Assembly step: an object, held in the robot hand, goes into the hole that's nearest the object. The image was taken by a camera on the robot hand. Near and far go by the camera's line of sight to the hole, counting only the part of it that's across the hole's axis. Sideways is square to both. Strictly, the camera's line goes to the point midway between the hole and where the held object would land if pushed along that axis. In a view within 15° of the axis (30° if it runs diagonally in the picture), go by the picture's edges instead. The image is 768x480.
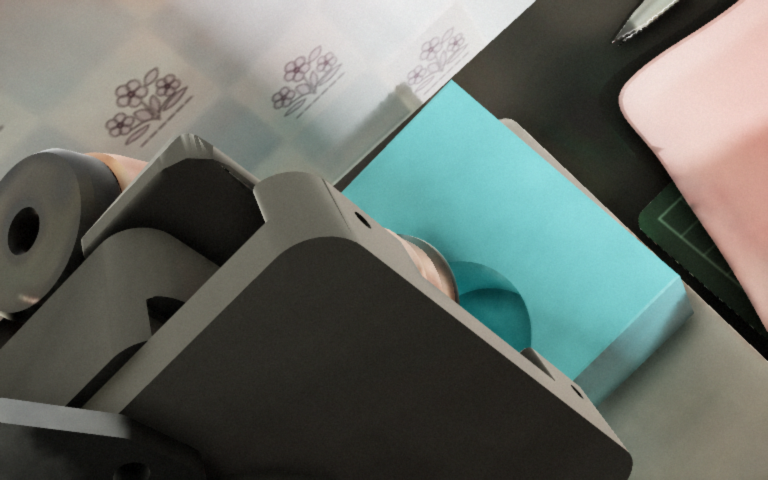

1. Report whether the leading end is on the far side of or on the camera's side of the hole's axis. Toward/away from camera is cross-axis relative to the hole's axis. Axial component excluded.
far side

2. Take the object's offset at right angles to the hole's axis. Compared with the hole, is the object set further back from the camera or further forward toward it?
Further back

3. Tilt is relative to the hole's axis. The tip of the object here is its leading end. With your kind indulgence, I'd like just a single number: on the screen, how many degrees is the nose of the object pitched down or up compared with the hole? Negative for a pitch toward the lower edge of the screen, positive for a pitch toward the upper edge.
+9°

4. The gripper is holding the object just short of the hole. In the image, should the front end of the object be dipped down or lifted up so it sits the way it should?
down

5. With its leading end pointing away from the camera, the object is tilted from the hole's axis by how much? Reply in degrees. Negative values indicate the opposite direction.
-5

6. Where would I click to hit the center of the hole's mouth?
(450, 340)

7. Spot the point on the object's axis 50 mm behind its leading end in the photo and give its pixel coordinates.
(285, 289)

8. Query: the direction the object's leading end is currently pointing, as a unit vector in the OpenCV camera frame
[0.54, 0.19, 0.82]

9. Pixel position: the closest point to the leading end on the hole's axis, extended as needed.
(441, 335)

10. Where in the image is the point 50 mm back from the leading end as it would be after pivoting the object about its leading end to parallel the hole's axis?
(312, 267)

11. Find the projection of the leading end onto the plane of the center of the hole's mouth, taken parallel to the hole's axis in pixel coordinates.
(401, 319)
